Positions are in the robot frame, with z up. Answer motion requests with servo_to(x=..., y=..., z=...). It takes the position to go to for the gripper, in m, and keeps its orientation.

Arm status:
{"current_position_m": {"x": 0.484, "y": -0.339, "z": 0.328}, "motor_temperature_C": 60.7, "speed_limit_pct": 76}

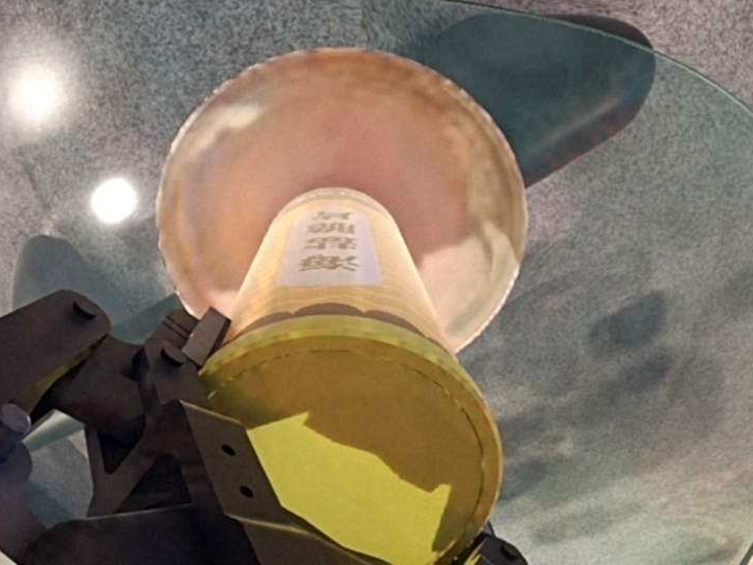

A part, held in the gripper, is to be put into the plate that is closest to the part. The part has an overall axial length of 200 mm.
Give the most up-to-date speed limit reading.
76%
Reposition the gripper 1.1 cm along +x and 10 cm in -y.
servo_to(x=0.495, y=-0.439, z=0.328)
